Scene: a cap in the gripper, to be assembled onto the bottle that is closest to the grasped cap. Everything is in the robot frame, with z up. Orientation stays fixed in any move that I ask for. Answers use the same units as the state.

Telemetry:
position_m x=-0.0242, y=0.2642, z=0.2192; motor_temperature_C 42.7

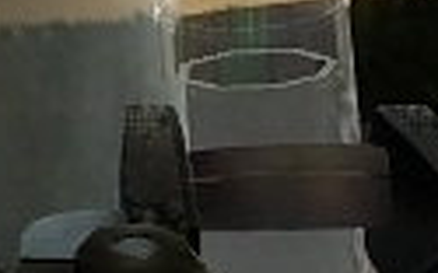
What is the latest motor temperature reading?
42.7 C
